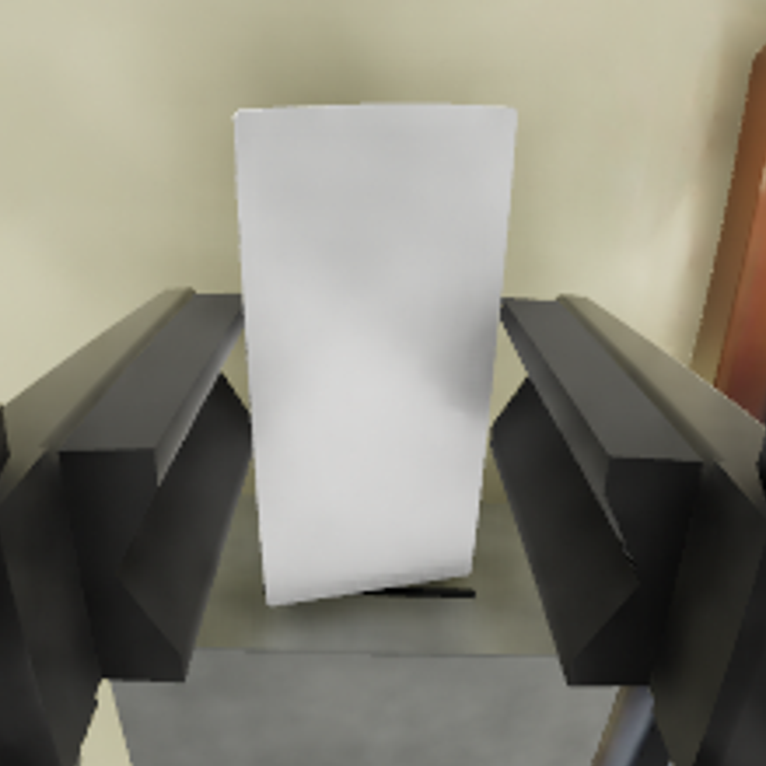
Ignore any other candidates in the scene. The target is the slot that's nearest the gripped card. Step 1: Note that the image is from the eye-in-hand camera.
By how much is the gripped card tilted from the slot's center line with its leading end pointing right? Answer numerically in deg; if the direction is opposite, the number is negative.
1
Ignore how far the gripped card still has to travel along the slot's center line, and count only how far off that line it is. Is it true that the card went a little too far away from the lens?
No
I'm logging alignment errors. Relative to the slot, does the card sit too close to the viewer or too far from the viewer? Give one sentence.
It sits too close to the viewer.
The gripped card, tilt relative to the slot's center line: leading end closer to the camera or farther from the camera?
farther
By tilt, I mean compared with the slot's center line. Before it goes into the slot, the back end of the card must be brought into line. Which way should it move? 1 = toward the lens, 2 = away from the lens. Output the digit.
2
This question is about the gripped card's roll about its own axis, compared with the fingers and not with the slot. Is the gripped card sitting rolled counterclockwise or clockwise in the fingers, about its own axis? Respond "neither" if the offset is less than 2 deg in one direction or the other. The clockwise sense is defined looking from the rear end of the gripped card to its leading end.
counterclockwise
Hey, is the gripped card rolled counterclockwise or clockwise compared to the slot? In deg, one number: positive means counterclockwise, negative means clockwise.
14
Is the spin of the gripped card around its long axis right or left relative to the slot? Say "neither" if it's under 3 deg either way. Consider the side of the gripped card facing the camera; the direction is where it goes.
right
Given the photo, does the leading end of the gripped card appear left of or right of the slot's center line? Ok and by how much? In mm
right, 0.1 mm
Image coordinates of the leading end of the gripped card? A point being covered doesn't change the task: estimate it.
x=370, y=588
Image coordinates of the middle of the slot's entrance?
x=369, y=591
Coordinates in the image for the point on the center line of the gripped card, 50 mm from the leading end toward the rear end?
x=377, y=292
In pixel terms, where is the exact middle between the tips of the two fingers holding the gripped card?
x=374, y=370
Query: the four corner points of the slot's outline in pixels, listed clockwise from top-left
x=263, y=583, x=474, y=589, x=476, y=598, x=262, y=592
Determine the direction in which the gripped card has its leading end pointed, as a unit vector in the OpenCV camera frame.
[-0.01, 0.75, 0.66]
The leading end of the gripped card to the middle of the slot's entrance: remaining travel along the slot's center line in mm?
1.9 mm
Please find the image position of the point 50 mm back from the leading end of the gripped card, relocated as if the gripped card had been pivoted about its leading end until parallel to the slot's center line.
x=387, y=287
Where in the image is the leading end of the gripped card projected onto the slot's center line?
x=370, y=582
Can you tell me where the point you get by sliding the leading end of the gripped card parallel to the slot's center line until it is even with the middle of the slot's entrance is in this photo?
x=370, y=597
